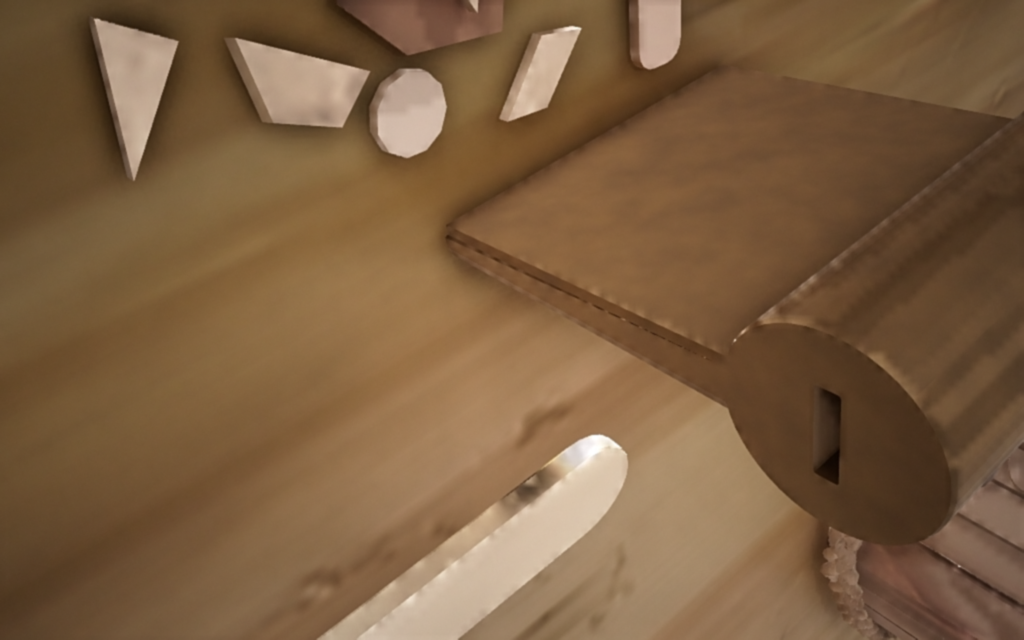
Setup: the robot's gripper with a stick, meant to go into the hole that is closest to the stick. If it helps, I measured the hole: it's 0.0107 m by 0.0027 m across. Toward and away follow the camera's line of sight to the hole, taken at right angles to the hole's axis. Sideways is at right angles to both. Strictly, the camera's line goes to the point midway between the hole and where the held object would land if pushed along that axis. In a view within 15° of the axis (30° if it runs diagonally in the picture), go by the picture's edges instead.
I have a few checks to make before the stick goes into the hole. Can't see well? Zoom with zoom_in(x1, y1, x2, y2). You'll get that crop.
zoom_in(350, 10, 980, 640)
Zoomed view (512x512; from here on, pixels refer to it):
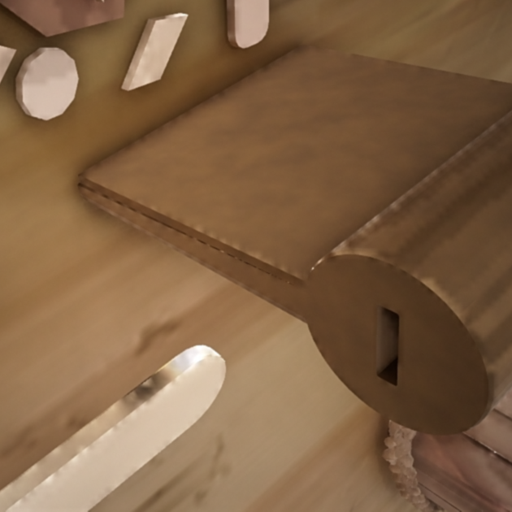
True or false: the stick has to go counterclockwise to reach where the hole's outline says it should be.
True.
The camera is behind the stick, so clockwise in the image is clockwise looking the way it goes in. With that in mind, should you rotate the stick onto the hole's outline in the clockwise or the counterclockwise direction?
Rotate it in the counterclockwise direction.
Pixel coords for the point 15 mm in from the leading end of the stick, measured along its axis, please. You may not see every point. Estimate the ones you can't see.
(102, 456)
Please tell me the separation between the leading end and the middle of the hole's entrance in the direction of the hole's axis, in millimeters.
18
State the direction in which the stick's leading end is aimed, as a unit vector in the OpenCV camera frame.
[0.75, -0.50, 0.43]
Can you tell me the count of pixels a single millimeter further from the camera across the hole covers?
5.6
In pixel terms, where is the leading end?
(220, 363)
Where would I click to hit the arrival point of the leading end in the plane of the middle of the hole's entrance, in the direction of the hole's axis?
(333, 273)
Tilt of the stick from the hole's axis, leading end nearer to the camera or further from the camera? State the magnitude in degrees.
1° nearer
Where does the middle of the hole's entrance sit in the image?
(387, 346)
